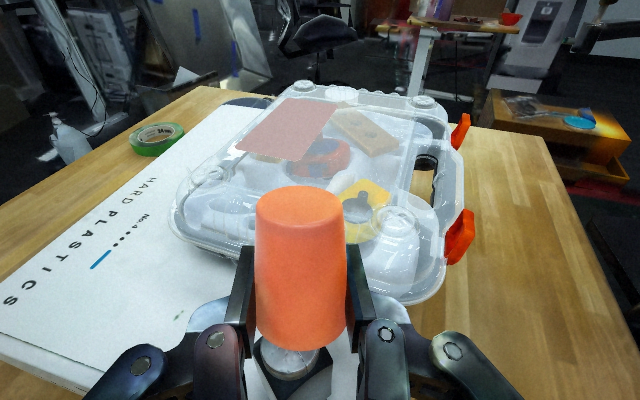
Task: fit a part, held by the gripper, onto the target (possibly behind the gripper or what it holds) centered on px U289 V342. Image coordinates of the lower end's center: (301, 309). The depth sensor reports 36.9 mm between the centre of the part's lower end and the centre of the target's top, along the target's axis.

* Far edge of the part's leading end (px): (296, 276)
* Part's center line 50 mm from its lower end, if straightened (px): (296, 230)
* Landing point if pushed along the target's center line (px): (304, 344)
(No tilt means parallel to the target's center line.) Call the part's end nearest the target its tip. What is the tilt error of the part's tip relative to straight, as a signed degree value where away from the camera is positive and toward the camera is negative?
-14°
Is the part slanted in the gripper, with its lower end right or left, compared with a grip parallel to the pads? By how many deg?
Right, 1°
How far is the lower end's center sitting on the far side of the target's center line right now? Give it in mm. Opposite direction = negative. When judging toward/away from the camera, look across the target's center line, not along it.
-2.5
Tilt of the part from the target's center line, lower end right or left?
Left
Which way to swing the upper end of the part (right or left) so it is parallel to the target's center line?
Left
